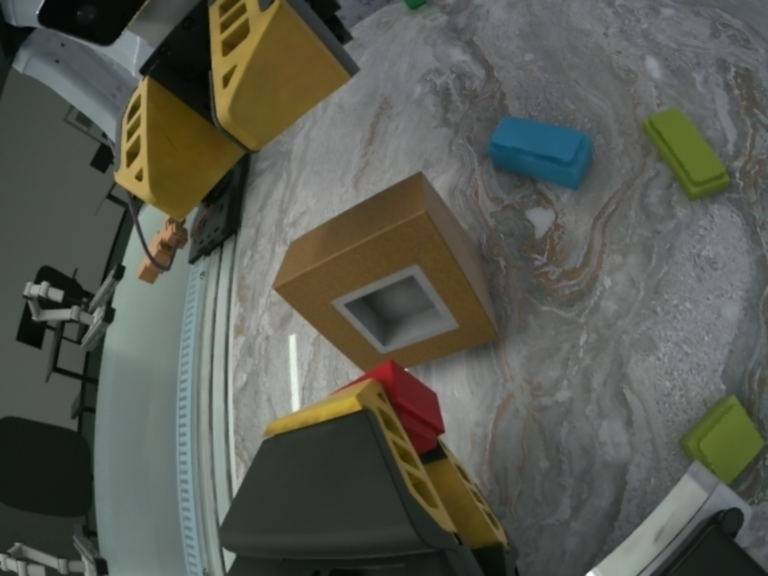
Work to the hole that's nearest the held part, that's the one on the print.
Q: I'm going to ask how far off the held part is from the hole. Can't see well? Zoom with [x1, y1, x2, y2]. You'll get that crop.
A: [290, 210, 500, 420]
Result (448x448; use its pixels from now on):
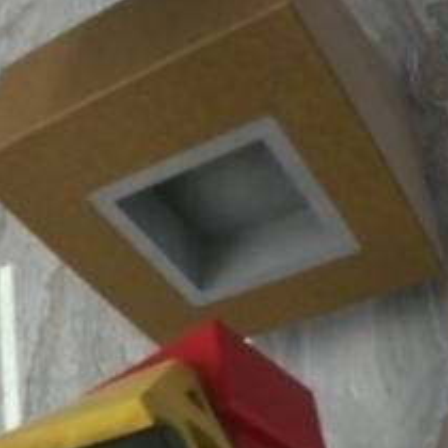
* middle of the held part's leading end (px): (201, 395)
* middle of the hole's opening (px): (228, 224)
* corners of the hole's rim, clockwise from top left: (113, 201), (261, 137), (337, 244), (201, 293)
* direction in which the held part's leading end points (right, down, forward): [-0.08, -0.59, 0.81]
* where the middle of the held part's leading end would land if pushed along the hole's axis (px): (209, 247)

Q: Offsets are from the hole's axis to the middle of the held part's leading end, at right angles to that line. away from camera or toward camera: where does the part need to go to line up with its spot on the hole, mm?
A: toward camera, 8 mm

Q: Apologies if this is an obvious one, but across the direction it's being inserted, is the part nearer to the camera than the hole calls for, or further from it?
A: further

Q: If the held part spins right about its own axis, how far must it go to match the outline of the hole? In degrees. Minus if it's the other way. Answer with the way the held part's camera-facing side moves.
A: +7

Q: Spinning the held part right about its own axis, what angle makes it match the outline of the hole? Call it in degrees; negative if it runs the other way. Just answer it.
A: +7

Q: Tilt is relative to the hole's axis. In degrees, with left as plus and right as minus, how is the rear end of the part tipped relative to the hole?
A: -7°

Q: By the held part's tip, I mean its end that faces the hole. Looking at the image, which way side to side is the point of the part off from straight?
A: Left

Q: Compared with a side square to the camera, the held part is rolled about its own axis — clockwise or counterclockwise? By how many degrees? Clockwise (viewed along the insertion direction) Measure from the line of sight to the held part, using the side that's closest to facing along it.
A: 35° counterclockwise

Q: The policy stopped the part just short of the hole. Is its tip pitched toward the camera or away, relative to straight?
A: Its tip is pitched away from the camera.

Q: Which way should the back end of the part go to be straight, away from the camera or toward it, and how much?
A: Away from the camera, 6 degrees.
